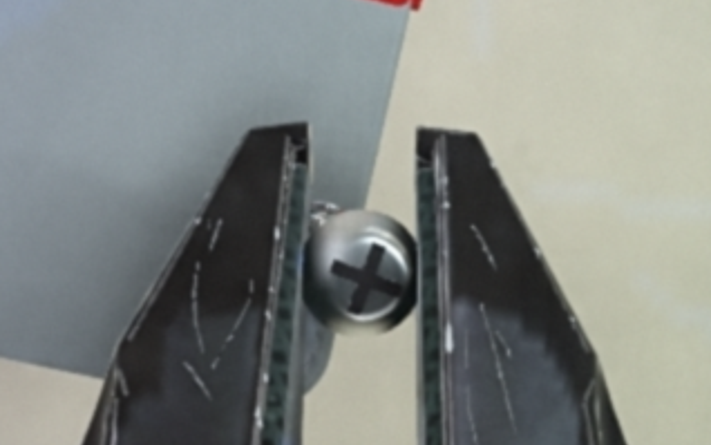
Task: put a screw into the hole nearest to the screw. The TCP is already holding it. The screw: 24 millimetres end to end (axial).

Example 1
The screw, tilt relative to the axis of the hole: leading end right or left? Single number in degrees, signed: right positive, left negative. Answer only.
0
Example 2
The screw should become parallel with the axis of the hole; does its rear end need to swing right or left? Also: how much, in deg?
0°
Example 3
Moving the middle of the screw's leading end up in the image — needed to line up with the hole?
No
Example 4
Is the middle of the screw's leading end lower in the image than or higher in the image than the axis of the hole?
Higher
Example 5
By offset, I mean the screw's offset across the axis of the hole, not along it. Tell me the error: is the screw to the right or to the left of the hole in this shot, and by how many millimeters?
To the right, 3.9 millimeters
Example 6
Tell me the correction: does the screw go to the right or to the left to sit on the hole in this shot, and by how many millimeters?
To the left, 3.9 millimeters
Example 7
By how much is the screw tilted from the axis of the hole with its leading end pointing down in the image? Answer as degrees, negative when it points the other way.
0
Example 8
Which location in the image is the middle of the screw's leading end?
(316, 230)
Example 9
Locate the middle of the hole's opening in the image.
(258, 336)
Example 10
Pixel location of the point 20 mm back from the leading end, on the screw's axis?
(356, 269)
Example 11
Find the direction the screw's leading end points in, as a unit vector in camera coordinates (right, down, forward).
[-0.13, 0.01, 0.99]
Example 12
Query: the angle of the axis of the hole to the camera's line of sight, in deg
11°
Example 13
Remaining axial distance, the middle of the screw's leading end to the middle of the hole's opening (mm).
Unclear from nearly end-on: about 0 to 8 mm. A side view would help.
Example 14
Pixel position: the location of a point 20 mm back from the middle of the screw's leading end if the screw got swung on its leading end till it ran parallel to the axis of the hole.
(354, 271)
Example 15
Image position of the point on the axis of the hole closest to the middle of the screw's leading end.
(260, 339)
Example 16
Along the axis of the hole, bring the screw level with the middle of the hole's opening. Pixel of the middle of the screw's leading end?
(314, 228)
